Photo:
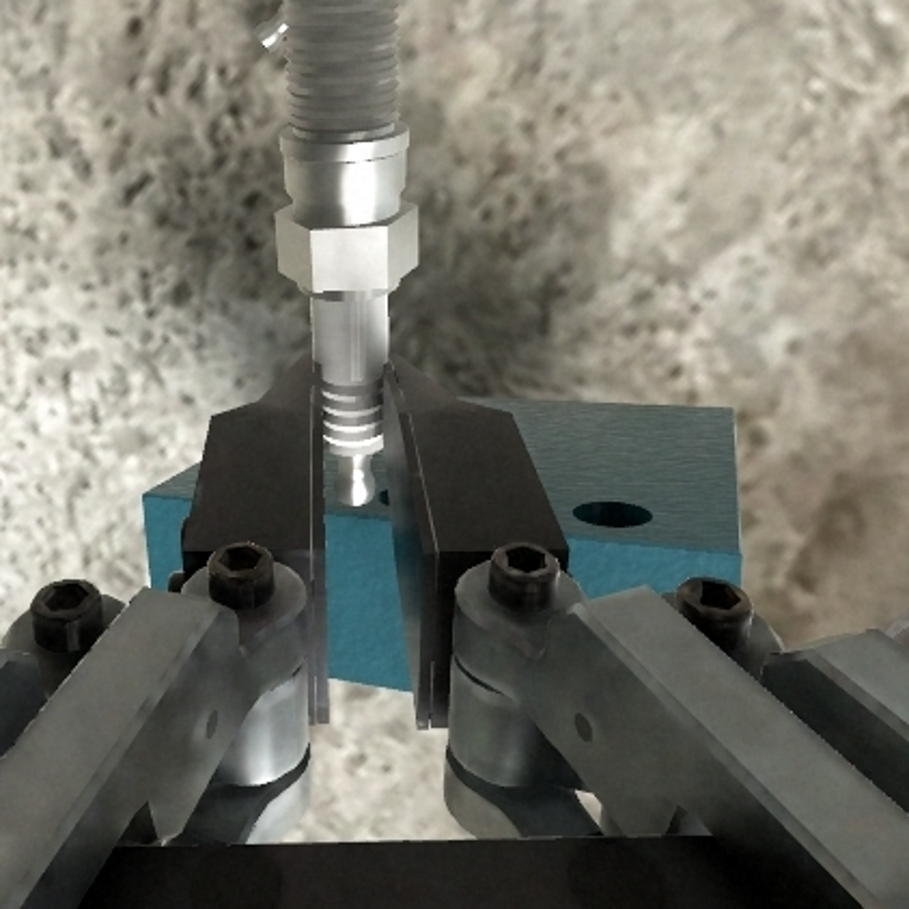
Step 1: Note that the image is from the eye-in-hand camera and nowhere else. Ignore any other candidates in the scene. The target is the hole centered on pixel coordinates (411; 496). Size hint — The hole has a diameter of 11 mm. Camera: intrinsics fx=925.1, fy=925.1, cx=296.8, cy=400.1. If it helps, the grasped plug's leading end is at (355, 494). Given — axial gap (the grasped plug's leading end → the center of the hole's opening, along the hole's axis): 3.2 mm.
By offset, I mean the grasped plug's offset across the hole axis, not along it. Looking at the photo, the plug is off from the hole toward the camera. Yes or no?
Yes
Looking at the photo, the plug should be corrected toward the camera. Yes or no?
No
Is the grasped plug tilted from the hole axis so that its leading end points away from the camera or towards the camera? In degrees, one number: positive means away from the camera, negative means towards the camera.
15
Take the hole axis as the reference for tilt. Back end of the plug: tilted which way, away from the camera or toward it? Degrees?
Toward the camera, 15°
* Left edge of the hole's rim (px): (376, 497)
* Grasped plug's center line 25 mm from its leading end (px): (350, 343)
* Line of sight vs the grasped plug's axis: 56°
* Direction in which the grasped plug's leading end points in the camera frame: [0.06, 0.88, 0.47]
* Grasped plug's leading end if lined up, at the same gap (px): (411, 477)
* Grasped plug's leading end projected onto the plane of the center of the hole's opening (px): (355, 514)
